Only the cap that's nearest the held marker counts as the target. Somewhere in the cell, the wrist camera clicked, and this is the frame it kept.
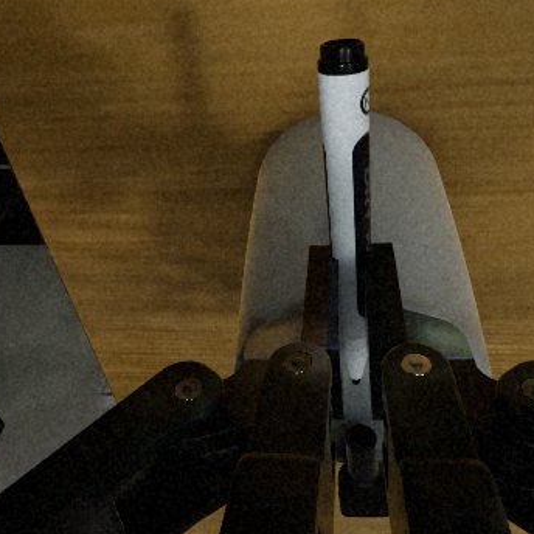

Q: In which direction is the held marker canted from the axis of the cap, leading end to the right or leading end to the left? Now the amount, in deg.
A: left, 1°
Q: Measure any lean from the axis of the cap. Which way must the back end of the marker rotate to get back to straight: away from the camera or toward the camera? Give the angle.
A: Toward the camera, 8°
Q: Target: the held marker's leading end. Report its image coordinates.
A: (356, 385)
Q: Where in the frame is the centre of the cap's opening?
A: (361, 437)
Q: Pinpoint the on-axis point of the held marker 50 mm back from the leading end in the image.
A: (349, 236)
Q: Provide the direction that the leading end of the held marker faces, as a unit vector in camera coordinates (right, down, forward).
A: [0.10, 0.88, 0.47]
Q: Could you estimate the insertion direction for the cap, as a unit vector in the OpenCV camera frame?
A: [0.13, 0.80, 0.58]
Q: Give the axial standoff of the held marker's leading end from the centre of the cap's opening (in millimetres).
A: 27.3 mm
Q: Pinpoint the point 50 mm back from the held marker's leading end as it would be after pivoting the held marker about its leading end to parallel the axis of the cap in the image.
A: (347, 253)
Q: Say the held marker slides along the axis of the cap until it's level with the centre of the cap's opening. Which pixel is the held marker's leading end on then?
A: (359, 437)
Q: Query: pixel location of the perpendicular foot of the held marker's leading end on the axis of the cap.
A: (357, 385)
